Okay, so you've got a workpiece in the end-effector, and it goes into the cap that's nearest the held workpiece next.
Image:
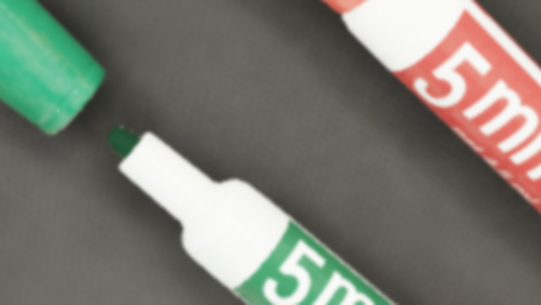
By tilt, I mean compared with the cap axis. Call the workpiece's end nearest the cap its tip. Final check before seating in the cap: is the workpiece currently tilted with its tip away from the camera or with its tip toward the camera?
It is tilted with its tip 9° away from the camera.
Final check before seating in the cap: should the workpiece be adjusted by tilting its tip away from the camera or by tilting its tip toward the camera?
It should be adjusted by tilting its tip 9° toward the camera.
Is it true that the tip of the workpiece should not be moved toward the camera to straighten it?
No
